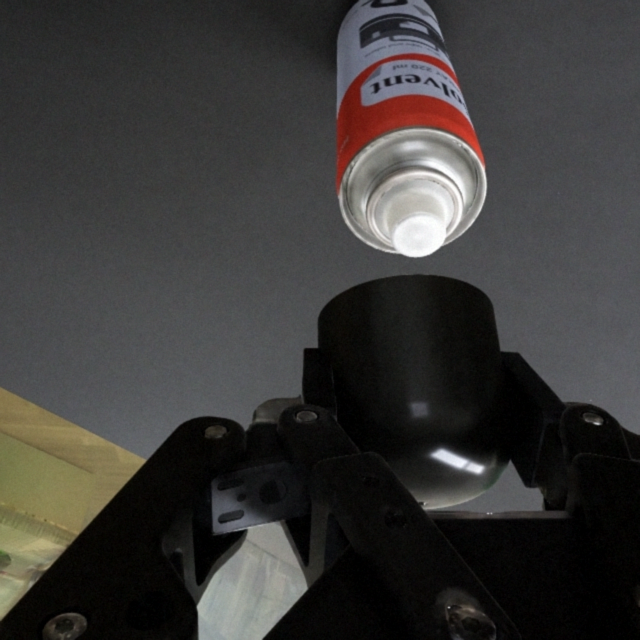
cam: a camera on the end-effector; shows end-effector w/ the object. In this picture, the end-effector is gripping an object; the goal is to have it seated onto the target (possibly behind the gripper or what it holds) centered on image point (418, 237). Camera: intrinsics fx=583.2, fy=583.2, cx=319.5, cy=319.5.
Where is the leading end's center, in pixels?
(404, 322)
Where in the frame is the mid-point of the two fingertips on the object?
(405, 375)
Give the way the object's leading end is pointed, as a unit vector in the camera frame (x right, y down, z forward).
[-0.01, -0.87, 0.49]
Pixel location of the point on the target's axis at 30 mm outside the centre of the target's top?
(428, 302)
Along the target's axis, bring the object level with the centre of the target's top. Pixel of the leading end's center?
(397, 265)
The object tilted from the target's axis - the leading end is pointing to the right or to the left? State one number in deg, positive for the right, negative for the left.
1
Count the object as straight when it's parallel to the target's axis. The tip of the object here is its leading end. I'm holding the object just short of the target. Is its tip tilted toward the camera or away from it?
Toward the camera.
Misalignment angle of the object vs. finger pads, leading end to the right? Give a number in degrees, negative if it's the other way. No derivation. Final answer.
0
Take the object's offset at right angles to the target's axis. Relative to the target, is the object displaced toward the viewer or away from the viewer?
Away from the viewer
